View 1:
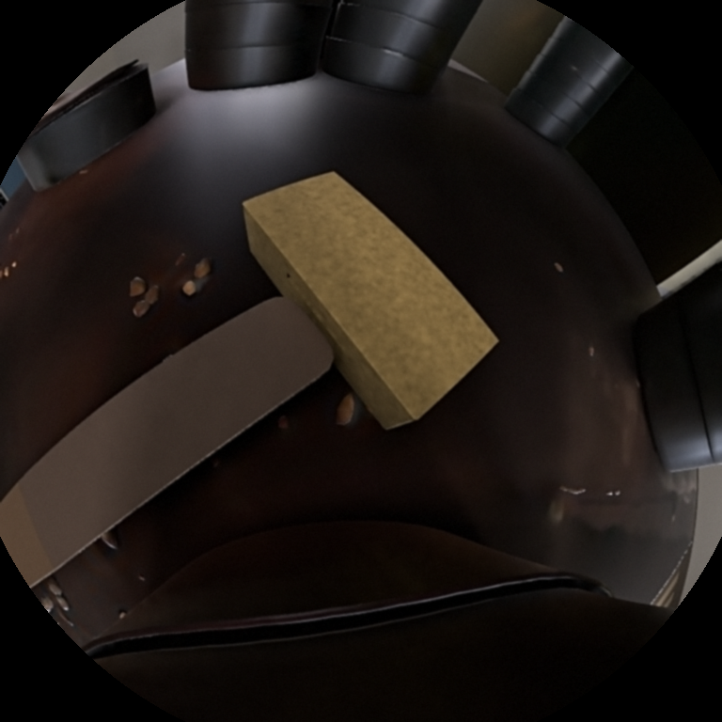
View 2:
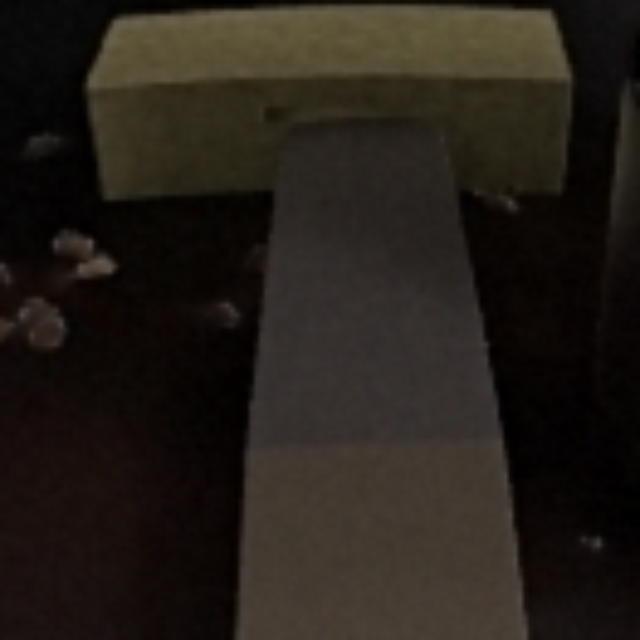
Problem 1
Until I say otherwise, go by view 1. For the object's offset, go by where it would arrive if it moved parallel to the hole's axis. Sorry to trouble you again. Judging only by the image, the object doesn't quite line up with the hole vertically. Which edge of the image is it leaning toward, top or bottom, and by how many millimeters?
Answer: Bottom, 3.2 mm

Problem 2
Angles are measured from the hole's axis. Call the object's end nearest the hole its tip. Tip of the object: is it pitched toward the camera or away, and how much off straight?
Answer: Away, 4.9°

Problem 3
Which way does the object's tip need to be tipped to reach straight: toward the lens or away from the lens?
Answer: Toward the lens, by 4.9°.

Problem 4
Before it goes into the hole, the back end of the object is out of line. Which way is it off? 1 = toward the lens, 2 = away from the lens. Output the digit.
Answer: 1

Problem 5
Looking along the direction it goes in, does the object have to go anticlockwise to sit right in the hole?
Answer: No
